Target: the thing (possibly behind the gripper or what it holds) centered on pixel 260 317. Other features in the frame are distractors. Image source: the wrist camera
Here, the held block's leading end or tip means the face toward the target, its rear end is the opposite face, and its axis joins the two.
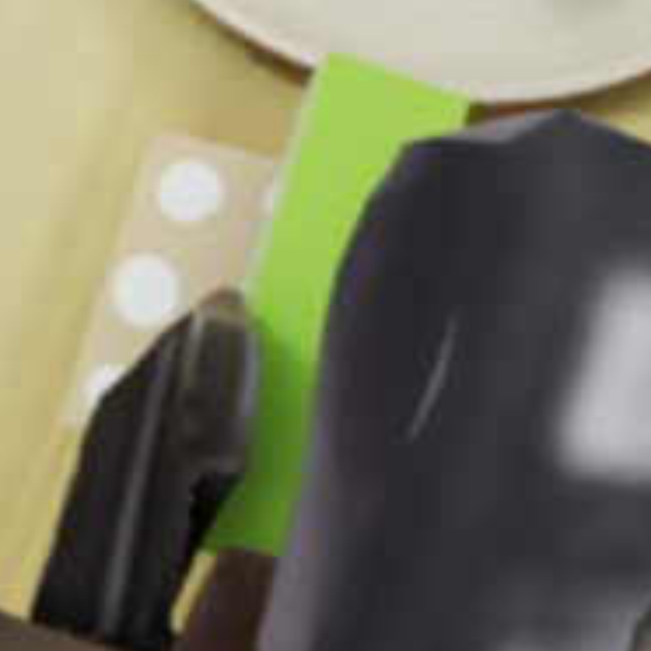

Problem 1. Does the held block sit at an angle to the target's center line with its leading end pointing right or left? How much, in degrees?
Left, 9.2°
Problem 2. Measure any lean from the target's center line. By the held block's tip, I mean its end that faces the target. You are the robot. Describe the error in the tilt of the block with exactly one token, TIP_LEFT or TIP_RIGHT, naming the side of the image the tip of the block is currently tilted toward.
TIP_LEFT
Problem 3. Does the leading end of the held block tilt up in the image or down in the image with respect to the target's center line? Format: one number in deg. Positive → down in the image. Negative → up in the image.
4.1
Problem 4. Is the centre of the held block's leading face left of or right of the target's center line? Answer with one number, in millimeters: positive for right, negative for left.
8
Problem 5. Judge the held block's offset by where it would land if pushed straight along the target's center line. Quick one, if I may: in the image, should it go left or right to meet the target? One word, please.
left
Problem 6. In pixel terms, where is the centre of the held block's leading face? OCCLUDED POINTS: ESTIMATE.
(313,319)
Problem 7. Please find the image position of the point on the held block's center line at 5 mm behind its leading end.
(320,317)
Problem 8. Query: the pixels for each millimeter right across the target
6.1
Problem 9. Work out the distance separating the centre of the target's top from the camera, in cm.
18.6 cm
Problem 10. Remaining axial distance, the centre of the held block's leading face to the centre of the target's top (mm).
Can't tell exactly from nearly end-on: roughly 13 to 33 mm. A look from the side would help.
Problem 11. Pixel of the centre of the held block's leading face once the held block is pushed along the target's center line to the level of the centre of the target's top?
(309,319)
